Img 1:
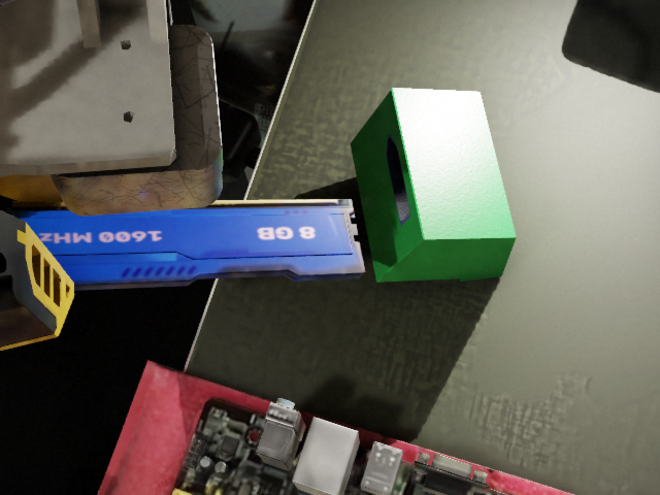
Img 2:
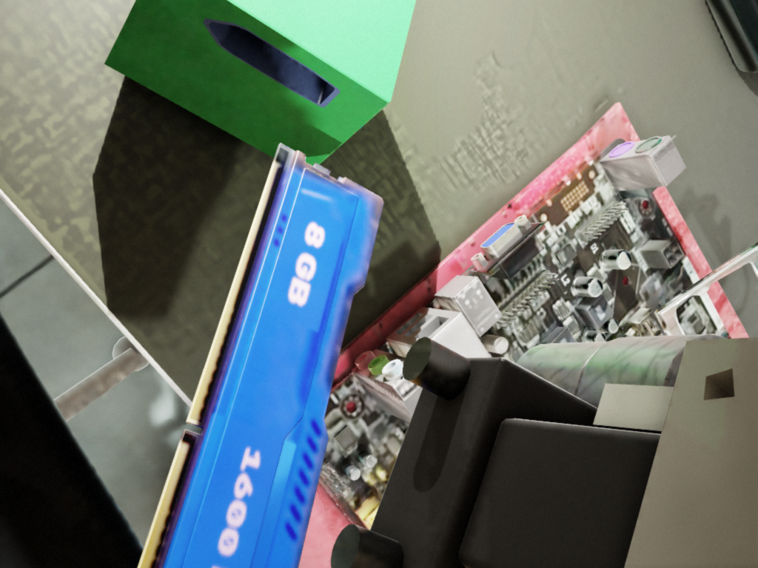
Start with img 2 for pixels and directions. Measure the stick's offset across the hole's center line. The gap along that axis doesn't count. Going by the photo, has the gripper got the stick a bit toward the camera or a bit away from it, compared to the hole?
A bit away from the camera, 8.8 mm.
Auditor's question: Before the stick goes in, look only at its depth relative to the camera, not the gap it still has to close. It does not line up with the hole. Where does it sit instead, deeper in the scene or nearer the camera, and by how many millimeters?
Deeper in the scene, 8.8 mm
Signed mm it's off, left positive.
-24.6 mm
